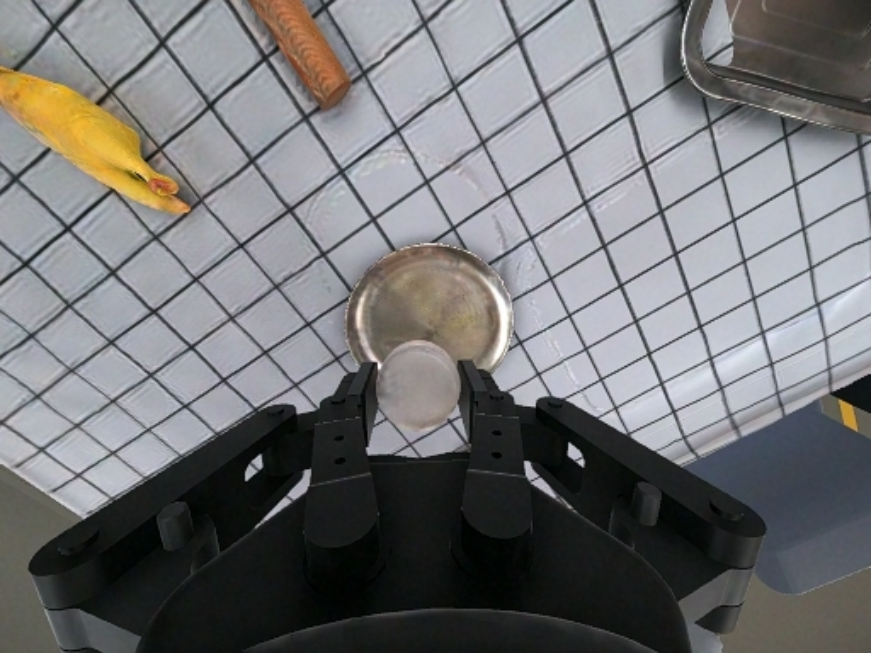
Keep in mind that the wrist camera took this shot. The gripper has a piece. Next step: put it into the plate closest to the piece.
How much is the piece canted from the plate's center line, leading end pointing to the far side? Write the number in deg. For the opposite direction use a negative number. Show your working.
If it were straight, the piece would be seen about 31° from end-on
It's seen about 15° from end-on
Its back end leans 31 - 15 = 16° to the near side, so its leading end points to the far side
Answer: +16

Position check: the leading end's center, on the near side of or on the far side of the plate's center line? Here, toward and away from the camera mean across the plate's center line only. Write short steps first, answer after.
Leading end at (418, 379), plate at (431, 329)
Gap along the axis ≈ 106.1 mm
Pushed straight in, it lands at (418, 310)
Its miss has a component of 19.9 px to the near side
Scale that way ≈ 1.16 px/mm
Offset = 19.9 / 1.16 = 17.2 mm
Answer: Near side

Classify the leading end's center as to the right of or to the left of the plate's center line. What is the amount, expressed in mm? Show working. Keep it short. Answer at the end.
Leading end at (418, 379), plate at (431, 329)
Gap along the axis ≈ 106.1 mm
Pushed straight in, it lands at (418, 310)
Its miss has a component of 11.8 px left
Scale that way ≈ 1.24 px/mm
Offset = 11.8 / 1.24 = 9.5 mm
Answer: Left, 9.5 mm

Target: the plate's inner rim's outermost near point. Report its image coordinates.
(428, 246)

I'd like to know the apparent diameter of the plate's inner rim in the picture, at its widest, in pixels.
164 px

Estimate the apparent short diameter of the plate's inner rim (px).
151 px

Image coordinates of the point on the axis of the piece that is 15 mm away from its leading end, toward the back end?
(418, 387)

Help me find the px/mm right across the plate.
1.2

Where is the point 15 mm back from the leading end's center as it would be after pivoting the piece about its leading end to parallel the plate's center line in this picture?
(418, 396)
